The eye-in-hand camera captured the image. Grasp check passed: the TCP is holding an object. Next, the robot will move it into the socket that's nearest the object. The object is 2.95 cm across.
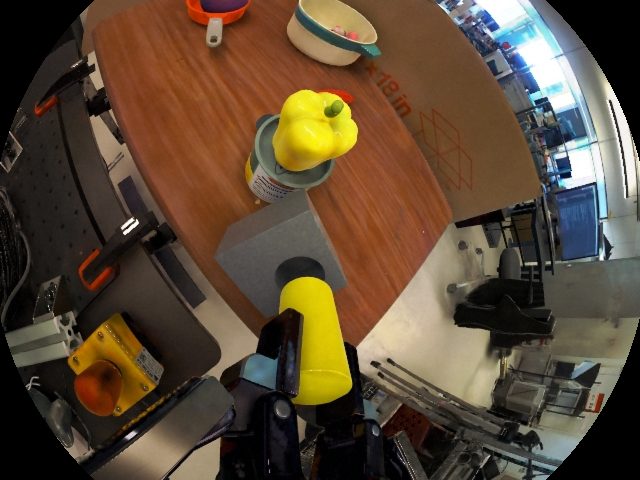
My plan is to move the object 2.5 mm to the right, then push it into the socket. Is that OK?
No. That move goes the wrong way. Swing the object's tail end 2.3° to the right and 5.6° away from the viewer, pivoting on its leading end. Move the object 2.5 mm to the left. Then slide it straight in.
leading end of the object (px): [306, 297]
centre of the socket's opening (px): [300, 277]
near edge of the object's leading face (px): [304, 276]
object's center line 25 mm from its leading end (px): [308, 329]
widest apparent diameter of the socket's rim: 51 px
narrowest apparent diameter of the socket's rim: 39 px
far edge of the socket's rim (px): [302, 295]
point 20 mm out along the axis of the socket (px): [302, 299]
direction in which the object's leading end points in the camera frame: [-0.09, -0.41, 0.91]
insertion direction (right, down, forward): [-0.13, -0.49, 0.86]
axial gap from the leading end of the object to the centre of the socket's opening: 18.0 mm
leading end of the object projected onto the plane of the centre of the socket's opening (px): [304, 278]
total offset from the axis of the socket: 2.6 mm
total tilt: 6.0°
